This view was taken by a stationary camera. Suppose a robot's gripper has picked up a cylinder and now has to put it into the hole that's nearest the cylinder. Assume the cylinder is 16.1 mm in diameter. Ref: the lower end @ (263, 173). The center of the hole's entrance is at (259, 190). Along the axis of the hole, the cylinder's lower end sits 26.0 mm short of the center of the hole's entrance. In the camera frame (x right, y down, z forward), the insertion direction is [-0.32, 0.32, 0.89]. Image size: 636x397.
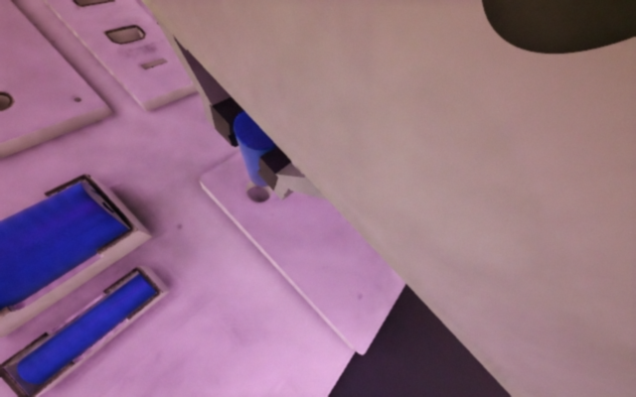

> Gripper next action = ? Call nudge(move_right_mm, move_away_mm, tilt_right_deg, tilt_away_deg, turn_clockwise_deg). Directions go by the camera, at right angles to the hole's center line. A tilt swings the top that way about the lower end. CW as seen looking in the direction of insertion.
nudge(-0.2, -0.4, 6, 9, 0)
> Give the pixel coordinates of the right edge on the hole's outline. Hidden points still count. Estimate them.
(271, 192)
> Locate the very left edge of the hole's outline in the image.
(246, 187)
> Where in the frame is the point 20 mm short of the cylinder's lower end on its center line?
(261, 159)
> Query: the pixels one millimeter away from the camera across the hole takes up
1.4
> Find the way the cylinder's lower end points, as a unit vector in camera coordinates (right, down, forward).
[-0.21, 0.20, 0.96]
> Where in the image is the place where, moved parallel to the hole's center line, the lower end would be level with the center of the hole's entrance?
(259, 189)
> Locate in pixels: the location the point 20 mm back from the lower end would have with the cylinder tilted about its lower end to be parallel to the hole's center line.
(267, 154)
